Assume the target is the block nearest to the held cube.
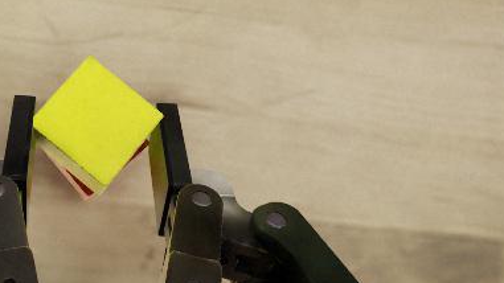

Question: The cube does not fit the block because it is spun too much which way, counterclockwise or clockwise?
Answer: counterclockwise

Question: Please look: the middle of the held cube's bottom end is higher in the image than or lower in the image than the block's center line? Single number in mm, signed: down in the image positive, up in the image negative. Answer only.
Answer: 0

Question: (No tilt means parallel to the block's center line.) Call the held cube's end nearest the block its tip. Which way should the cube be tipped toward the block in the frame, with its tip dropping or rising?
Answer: rising
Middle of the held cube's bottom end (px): [92, 137]
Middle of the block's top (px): [92, 137]
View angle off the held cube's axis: 12 degrees
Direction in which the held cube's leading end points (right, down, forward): [-0.10, 0.26, 0.96]
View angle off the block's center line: 9 degrees

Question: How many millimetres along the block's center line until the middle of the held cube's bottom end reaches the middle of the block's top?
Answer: Hard to tell from nearly end-on: about 0 to 7 mm. A side view would help.
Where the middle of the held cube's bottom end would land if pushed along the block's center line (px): [91, 138]
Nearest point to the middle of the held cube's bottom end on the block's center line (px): [93, 137]
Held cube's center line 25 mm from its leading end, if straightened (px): [95, 125]
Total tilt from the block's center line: 2 degrees
